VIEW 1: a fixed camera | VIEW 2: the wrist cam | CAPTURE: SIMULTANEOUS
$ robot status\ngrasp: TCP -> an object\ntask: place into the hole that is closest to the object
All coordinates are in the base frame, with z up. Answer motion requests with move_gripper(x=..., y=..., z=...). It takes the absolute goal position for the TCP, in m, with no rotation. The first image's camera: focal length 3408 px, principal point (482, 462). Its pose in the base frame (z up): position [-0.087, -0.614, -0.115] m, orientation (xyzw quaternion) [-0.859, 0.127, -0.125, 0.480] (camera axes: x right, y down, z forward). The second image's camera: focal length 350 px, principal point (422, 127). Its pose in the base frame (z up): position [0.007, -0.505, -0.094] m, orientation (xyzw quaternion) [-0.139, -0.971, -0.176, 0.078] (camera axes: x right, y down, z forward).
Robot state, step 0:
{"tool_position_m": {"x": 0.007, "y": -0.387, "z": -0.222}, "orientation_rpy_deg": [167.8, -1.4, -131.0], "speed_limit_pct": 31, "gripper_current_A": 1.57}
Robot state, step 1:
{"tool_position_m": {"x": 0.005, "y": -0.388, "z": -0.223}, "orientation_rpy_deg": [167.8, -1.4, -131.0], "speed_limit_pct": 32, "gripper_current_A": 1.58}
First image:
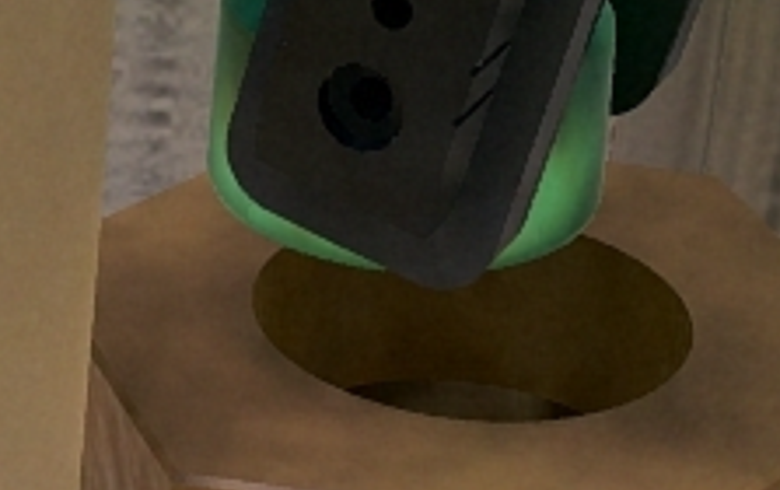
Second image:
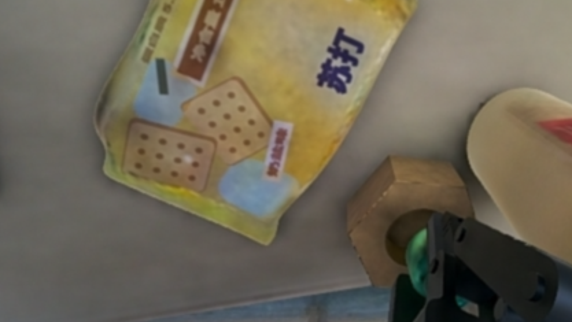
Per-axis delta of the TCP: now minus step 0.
{"x": -0.002, "y": -0.001, "z": -0.001}
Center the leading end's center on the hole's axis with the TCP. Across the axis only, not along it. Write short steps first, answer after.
Now at {"x": 0.005, "y": -0.388, "z": -0.223}
Move by {"x": 0.006, "y": -0.001, "z": 0.000}
x: 0.005 + 0.006 = 0.011
y: -0.388 - 0.001 = -0.389
z: -0.223 + 0.000 = -0.223
=> move_gripper(x=0.011, y=-0.389, z=-0.223)
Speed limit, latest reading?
32%
